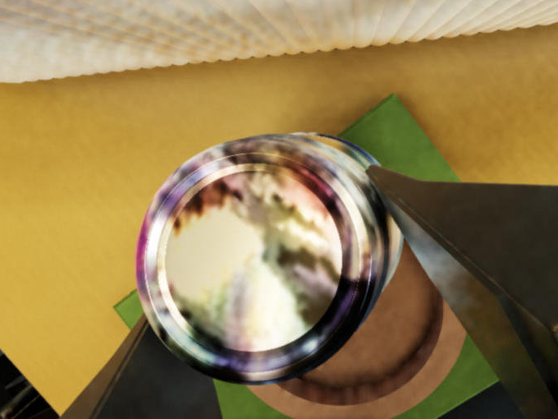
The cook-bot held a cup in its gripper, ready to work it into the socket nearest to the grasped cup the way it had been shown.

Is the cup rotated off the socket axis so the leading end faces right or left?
right
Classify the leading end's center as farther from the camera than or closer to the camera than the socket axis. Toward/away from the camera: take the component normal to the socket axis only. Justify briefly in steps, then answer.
Leading end at (300, 231), socket at (338, 311)
Gap along the axis ≈ 8.7 mm
Pushed straight in, it lands at (303, 225)
Its miss has a component of 77.0 px closer to the camera
Scale that way ≈ 2.81 px/mm
Offset = 77.0 / 2.81 = 27.4 mm
So: closer
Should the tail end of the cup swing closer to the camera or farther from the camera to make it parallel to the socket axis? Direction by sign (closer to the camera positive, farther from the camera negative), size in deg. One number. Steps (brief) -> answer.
Leading end at (300, 231)
50 mm back along its center line: (268, 247)
If it were straight, that would be at (281, 277)
The difference has a component of 26.6 px closer to the camera
At about 4.18 px/mm, that's 26.6 / 4.18 = 6.4 mm
Its tail end leans asin(6.4 / 50) = 7° that way, so its leading end points farther from the camera
So: -7
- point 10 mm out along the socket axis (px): (337, 322)
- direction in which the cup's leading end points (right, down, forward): [0.21, 0.02, 0.98]
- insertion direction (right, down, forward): [0.14, -0.12, 0.98]
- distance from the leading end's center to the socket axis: 32.2 mm
